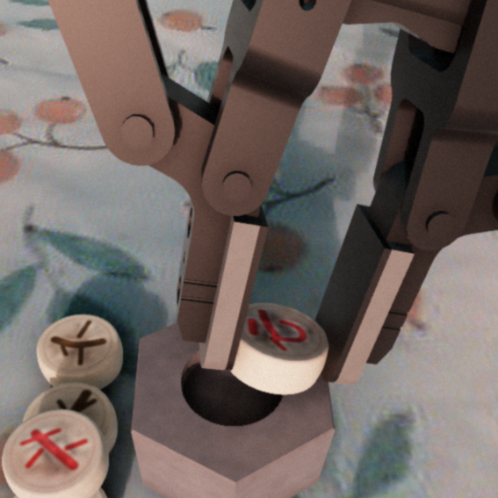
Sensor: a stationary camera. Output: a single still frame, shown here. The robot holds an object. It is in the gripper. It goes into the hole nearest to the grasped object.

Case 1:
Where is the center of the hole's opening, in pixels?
(233, 381)
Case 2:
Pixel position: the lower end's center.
(270, 362)
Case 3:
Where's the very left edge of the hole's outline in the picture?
(181, 376)
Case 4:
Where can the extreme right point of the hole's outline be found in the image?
(284, 385)
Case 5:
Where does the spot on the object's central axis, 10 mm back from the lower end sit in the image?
(280, 330)
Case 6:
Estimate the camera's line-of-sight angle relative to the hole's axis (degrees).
34 degrees
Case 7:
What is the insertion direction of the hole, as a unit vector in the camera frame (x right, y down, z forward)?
[-0.06, 0.58, 0.81]
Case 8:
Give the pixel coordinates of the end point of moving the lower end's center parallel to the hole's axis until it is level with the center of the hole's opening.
(268, 374)
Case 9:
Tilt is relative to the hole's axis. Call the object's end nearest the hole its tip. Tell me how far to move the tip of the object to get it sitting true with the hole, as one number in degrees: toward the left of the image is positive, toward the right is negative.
-9°
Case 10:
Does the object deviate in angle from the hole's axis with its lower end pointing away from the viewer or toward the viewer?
Toward
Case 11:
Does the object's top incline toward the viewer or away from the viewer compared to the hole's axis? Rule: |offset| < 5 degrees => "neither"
Away
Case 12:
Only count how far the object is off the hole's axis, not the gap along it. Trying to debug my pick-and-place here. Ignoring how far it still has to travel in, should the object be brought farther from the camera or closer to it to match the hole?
Closer
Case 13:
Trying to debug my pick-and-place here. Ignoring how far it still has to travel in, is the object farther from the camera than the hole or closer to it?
Farther
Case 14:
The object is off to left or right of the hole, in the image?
Right
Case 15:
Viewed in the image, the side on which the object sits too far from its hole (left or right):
Right
